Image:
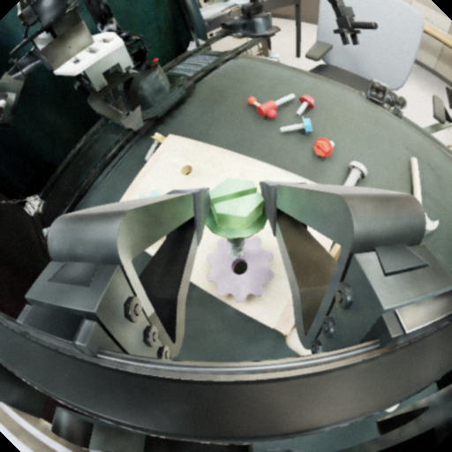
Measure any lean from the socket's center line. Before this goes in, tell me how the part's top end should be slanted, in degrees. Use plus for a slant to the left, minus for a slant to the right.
+8°

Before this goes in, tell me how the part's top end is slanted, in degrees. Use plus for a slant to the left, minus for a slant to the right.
-8°

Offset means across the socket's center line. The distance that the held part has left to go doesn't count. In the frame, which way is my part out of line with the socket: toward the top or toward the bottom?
top

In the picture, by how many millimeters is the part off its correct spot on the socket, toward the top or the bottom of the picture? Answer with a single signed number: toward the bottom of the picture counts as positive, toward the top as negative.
-9 mm

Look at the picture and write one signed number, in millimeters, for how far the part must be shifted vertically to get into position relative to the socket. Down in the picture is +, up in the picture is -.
+9 mm

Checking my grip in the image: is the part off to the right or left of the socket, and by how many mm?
Left, 2 mm

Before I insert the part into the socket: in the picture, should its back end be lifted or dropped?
Dropped

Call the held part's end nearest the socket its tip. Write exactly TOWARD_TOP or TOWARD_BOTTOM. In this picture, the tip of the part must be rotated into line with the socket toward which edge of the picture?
TOWARD_TOP

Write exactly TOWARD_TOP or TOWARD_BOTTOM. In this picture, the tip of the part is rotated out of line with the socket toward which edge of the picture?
TOWARD_BOTTOM
